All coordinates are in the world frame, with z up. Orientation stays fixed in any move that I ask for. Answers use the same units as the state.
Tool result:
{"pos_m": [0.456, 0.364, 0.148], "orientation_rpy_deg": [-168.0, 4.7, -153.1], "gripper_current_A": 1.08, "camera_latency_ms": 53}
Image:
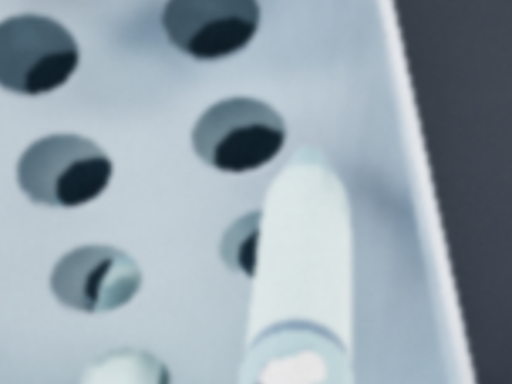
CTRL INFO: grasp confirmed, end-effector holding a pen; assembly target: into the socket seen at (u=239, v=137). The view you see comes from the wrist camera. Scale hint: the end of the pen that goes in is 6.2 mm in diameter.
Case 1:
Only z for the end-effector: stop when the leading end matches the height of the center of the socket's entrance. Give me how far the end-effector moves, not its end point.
[0.000, 0.000, -0.003]
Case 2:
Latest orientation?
[-168.0, 4.7, -153.1]
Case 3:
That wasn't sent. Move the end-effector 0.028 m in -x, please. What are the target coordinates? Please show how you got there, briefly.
Now at [0.456, 0.364, 0.148]
Move by [-0.028, 0.000, 0.000]
x: 0.456 - 0.028 = 0.428
y: 0.364 + 0.000 = 0.364
z: 0.148 + 0.000 = 0.148
Answer: [0.428, 0.364, 0.148]
